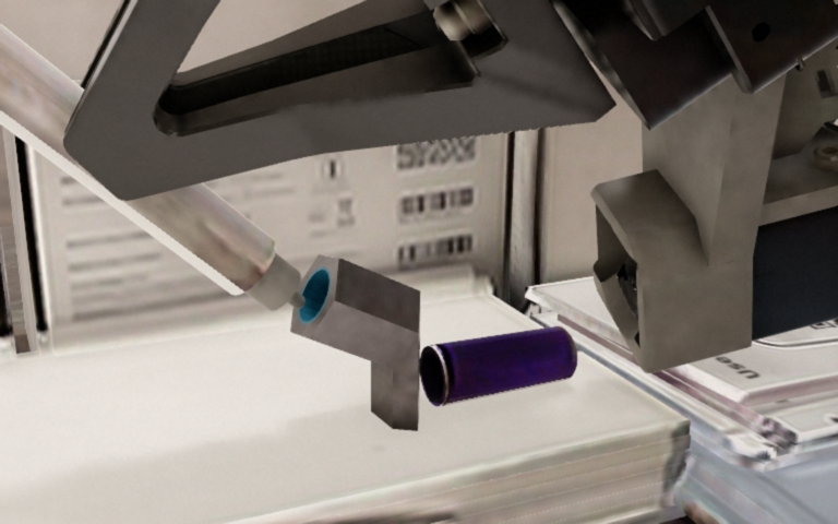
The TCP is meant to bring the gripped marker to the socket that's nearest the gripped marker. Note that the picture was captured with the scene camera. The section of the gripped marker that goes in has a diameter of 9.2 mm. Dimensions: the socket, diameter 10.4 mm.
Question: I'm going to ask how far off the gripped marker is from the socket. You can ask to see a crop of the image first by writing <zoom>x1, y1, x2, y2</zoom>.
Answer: <zoom>120, 170, 370, 420</zoom>
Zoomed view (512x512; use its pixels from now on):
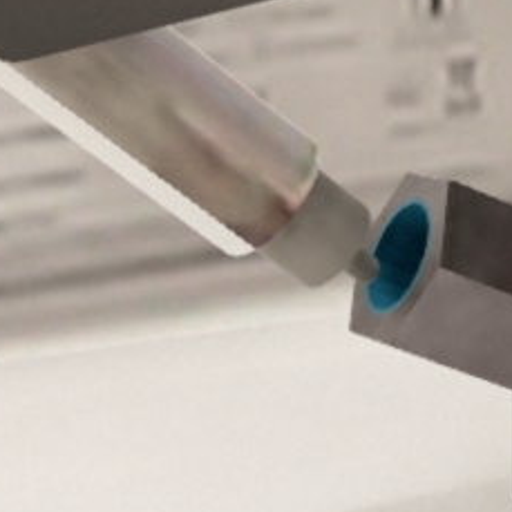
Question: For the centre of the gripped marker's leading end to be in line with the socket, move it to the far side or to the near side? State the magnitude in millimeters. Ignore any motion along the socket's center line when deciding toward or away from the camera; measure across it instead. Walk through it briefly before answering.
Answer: Leading end at x=375, y=276, socket at x=397, y=256
Gap along the axis ≈ 0.6 mm
Pushed straight in, it lands at x=380, y=278
Its miss has a component of 7.7 px to the far side
Scale that way ≈ 4.51 px/mm
Offset = 7.7 / 4.51 = 1.7 mm
=> near side, 1.7 mm
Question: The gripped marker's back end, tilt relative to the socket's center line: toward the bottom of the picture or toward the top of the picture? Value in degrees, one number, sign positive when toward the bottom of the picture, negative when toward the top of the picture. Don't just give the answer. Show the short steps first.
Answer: Leading end at x=375, y=276
30 mm back along its center line: x=129, y=88
If it were straight, that would be at x=79, y=165
The difference has a component of 88.9 px toward the top of the picture
At about 11.58 px/mm, that's 88.9 / 11.58 = 7.7 mm
Its back end leans asin(7.7 / 30) = 15° that way, so its leading end points toward the bottom of the picture
=> -15
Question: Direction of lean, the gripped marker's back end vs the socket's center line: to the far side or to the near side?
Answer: near side
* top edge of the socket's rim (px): x=418, y=203
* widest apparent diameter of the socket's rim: 113 px
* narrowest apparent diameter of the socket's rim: 48 px
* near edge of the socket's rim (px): x=420, y=264
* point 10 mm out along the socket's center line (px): x=304, y=220
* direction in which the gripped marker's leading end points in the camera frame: [0.65, 0.56, 0.51]
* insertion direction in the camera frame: [0.80, 0.34, 0.50]
